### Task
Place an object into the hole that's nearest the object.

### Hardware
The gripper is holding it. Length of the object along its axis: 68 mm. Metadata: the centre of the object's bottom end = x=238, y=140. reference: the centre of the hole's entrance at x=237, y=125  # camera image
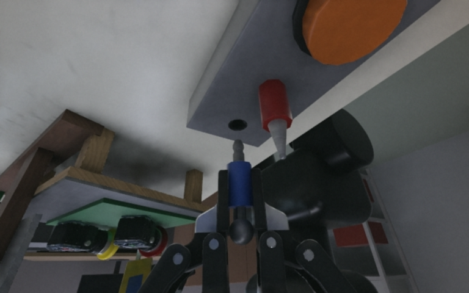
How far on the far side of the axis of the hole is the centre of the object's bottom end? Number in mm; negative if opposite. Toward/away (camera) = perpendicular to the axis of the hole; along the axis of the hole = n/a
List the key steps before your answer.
Leading end at x=238, y=140, hole at x=237, y=125
Gap along the axis ≈ 18.0 mm
Pushed straight in, it lands at x=237, y=120
Its miss has a component of 4.7 px towards the camera
Scale that way ≈ 0.79 px/mm
Offset = 4.7 / 0.79 = 5.9 mm
Answer: -5.9
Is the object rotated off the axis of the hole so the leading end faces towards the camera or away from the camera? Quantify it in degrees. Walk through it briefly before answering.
If it were straight, the object would be seen about 57° from end-on
It's seen about 66° from end-on
Its rear end leans 66 - 57 = 9° away from the camera, so its leading end points towards the camera
Answer: 9° towards
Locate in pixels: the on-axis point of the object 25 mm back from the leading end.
x=239, y=174
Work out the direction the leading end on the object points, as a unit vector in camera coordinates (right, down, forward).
[-0.03, -0.92, 0.39]
